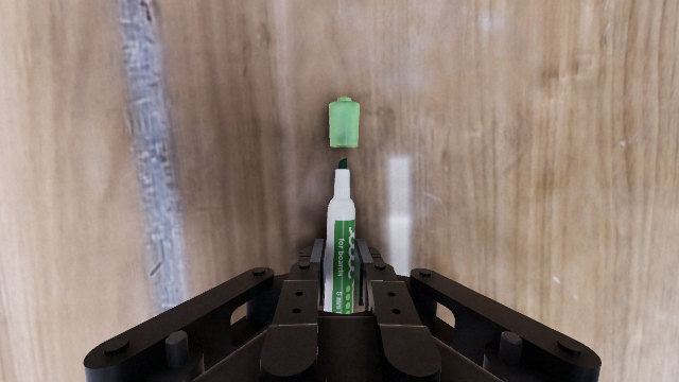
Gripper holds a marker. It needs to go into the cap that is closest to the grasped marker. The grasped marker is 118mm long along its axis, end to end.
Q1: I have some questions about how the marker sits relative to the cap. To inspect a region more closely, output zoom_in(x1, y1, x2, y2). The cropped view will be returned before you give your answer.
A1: zoom_in(290, 110, 400, 220)
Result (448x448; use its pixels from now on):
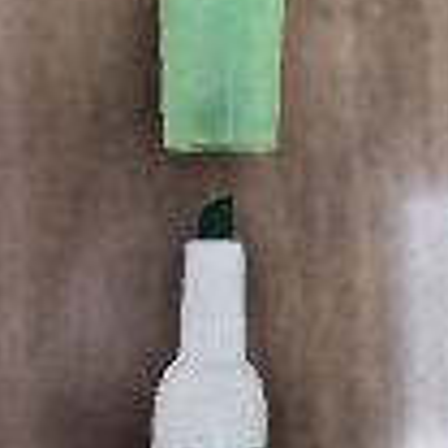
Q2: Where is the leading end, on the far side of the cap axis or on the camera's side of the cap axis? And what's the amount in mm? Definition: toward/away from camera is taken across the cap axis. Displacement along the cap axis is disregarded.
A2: Hard to tell from this view: somewhere between 14 mm to the camera's side and 16 mm to the far side. A closer look or another angle would help.
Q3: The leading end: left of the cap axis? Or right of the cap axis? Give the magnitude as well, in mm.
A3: 0 mm
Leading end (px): (221, 194)
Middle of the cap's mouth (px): (219, 147)
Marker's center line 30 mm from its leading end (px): (216, 405)
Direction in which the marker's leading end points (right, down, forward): [0.03, -1.00, -0.08]
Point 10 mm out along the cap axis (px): (218, 220)
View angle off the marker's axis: 86.9 degrees
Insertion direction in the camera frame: [0.01, -1.00, -0.09]
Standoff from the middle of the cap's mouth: 6 mm
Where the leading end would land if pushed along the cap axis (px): (222, 149)
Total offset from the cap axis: 2 mm
